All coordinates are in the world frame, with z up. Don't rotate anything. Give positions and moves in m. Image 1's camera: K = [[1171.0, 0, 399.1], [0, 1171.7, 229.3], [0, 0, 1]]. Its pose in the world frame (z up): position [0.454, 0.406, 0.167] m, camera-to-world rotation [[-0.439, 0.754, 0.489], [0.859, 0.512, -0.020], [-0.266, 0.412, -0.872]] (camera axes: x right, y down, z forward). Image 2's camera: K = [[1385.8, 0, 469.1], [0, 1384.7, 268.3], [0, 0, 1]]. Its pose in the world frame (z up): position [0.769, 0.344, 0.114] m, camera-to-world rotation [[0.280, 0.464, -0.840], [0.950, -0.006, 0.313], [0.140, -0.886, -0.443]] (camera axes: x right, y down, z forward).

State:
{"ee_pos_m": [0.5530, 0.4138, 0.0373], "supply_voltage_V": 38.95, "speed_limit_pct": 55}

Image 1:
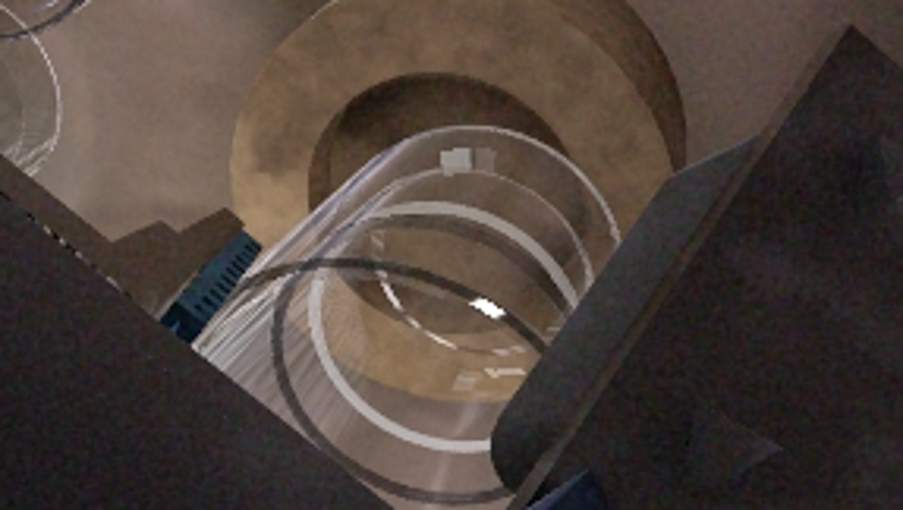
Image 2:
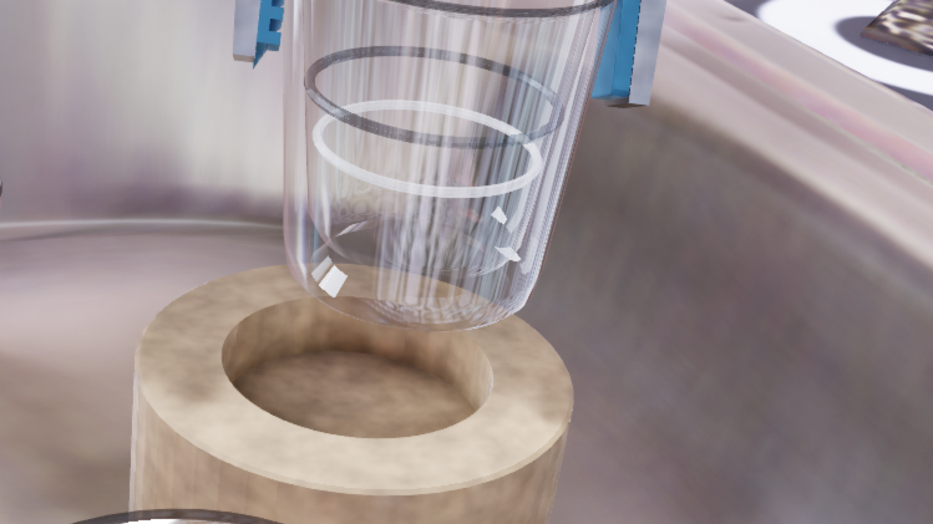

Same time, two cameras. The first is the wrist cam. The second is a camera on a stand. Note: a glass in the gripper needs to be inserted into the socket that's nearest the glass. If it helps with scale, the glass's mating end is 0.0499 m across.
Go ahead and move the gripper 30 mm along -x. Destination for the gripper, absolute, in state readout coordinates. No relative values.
[0.5230, 0.4138, 0.0373]

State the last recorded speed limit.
55%
